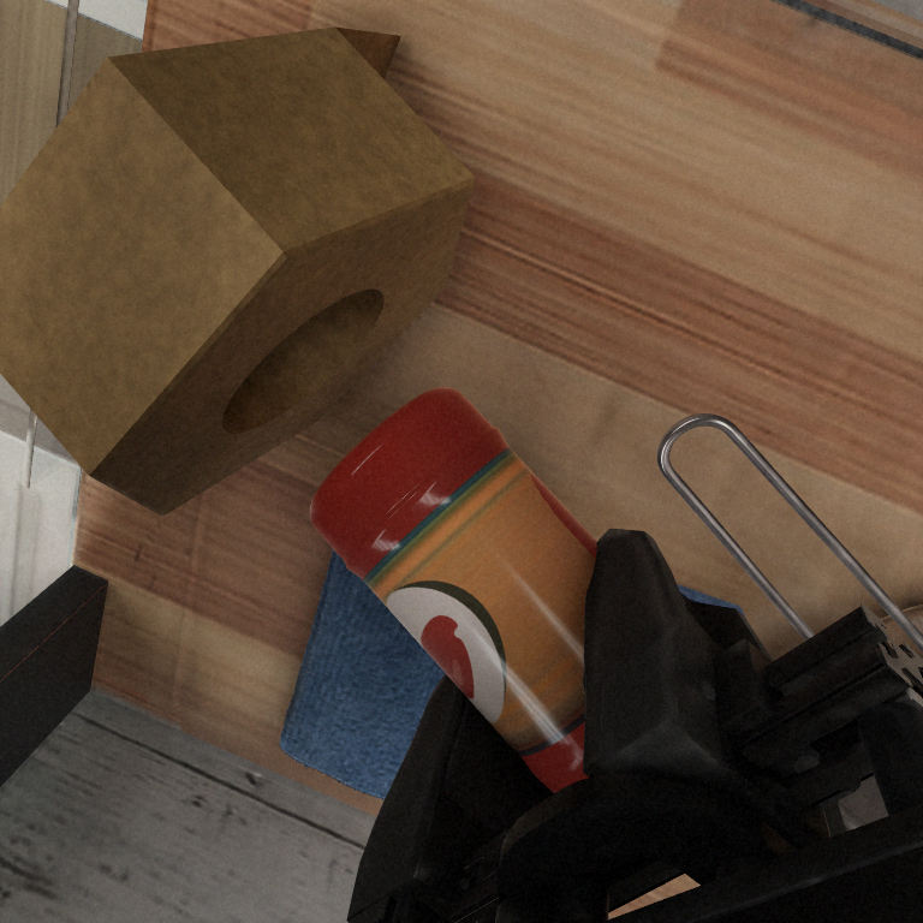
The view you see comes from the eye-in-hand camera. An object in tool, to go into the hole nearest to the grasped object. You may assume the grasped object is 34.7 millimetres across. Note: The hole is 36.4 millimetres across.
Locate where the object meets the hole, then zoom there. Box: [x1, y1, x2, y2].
[20, 220, 580, 780]
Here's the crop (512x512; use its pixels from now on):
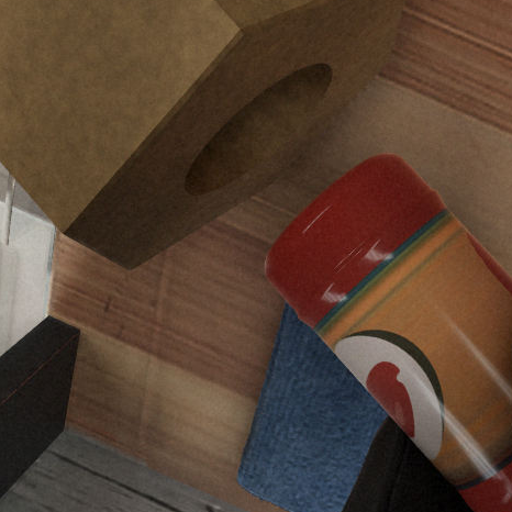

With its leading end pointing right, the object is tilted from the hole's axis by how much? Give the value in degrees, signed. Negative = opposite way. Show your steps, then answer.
Leading end at (324, 205)
50 mm back along its center line: (507, 407)
If it were straight, that would be at (506, 407)
The difference has a component of 1.3 px right
At about 5.49 px/mm, that's 1.3 / 5.49 = 0.2 mm
Its rear end leans asin(0.2 / 50) = 0° that way
Final answer: 0

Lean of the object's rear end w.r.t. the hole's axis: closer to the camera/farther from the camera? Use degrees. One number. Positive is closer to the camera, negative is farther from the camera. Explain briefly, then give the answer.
If it were straight, the object would be seen about 82° from end-on
It's seen about 81° from end-on
Its rear end leans 82 - 81 = 1° closer to the camera, so its leading end points farther from the camera
Final answer: 1

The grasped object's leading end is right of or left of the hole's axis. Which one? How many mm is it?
0.4 mm left

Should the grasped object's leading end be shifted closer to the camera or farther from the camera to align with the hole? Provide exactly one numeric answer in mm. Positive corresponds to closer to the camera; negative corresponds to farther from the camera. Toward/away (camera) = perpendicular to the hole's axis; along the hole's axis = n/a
-2.6

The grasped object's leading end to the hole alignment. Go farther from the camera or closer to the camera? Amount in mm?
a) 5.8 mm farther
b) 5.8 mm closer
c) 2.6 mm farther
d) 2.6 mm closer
c
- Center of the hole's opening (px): (261, 131)
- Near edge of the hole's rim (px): (241, 108)
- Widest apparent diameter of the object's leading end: 170 px
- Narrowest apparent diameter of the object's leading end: 27 px
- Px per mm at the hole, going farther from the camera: 1.4
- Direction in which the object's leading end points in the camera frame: [-0.67, -0.74, 0.07]
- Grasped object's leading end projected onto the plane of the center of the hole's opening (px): (256, 130)
